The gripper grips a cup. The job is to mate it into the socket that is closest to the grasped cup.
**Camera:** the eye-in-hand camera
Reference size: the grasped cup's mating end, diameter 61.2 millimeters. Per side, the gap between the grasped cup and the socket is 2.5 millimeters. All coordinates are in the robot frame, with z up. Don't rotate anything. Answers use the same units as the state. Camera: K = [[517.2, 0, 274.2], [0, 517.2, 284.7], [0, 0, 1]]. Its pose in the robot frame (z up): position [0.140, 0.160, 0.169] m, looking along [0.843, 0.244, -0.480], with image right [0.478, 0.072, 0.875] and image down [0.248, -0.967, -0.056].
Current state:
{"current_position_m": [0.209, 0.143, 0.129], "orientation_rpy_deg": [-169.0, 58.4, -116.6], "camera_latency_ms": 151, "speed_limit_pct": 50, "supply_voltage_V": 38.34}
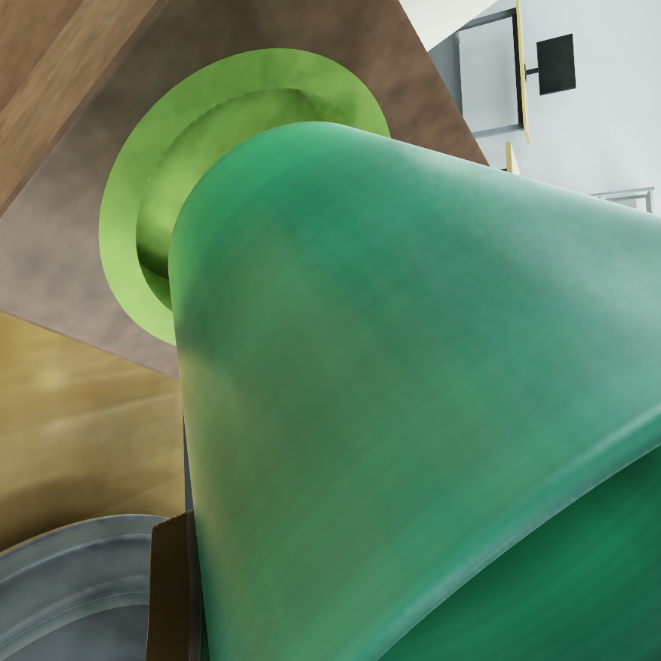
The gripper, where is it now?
[0.209, 0.143, 0.129]
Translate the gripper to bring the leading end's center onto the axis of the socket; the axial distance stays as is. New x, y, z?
[0.214, 0.141, 0.129]
